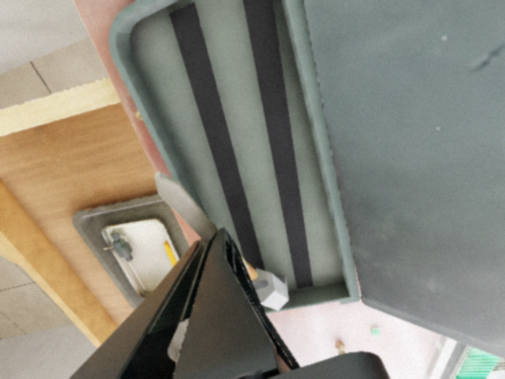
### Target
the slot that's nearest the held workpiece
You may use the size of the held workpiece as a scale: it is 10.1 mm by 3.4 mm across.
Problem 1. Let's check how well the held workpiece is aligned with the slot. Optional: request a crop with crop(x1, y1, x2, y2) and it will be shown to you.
crop(200, 230, 300, 330)
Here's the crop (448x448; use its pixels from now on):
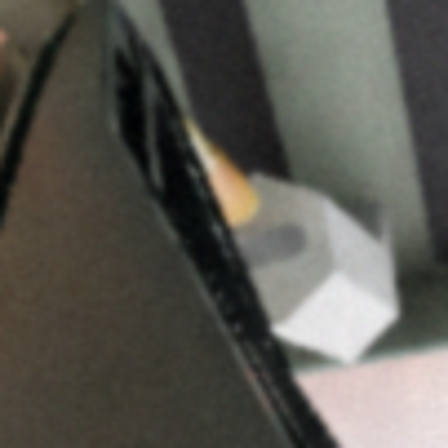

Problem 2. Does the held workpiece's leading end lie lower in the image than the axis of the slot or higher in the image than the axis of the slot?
higher

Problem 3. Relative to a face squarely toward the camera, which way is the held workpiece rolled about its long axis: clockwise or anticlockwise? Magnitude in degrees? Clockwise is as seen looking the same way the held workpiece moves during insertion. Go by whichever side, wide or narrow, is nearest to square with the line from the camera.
27° clockwise

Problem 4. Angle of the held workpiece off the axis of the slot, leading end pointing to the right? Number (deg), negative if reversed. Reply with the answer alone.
+4

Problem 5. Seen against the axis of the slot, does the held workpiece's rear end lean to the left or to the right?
left

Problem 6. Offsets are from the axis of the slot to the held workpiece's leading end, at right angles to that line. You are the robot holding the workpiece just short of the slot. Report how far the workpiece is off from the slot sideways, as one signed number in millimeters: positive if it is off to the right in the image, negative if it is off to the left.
-5.0 mm

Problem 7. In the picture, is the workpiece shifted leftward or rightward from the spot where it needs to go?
It's shifted leftward.

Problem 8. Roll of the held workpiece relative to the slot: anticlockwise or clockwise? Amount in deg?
7° anticlockwise

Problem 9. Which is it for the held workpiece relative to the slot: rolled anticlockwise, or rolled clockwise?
anticlockwise

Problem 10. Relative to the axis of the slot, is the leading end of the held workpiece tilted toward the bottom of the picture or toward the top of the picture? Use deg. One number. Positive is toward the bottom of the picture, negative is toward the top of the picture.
+12

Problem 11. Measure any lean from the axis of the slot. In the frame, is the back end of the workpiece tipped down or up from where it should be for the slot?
up
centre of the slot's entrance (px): (265, 247)
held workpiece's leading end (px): (225, 217)
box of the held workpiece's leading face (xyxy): [189, 196, 260, 239]
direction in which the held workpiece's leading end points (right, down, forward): [0.37, 0.65, 0.66]
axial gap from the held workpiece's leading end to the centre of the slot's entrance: 1.3 mm
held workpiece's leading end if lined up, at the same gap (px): (262, 245)
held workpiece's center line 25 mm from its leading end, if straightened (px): (151, 169)
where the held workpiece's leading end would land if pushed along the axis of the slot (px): (228, 219)
